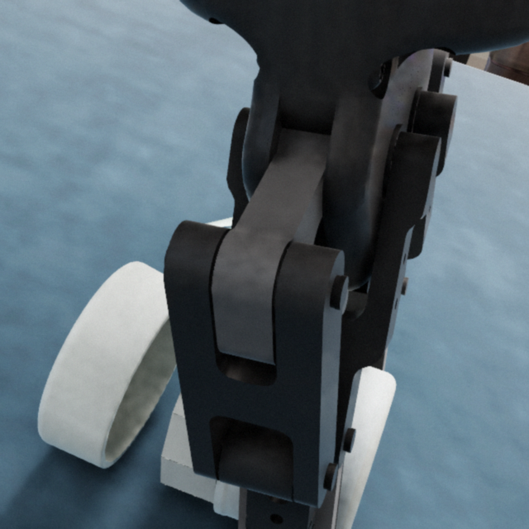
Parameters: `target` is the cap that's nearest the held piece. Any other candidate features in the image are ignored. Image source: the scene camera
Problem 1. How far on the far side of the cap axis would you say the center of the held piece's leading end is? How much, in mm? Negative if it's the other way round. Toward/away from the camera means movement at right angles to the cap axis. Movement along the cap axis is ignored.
4.9
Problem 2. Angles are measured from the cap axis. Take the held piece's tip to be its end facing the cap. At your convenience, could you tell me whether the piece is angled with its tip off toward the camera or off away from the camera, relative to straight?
Away
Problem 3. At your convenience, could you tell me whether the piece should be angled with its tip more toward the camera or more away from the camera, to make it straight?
Toward
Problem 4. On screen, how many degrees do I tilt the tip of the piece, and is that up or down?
6°, up
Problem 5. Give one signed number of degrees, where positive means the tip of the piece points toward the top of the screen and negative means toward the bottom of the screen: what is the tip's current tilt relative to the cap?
-6
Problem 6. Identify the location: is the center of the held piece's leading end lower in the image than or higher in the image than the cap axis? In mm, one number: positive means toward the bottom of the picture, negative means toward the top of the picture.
0.3
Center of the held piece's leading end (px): (196, 402)
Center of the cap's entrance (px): (152, 379)
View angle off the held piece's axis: 78 degrees
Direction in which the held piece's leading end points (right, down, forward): [-0.93, -0.31, 0.18]
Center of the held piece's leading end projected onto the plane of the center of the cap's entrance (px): (154, 381)
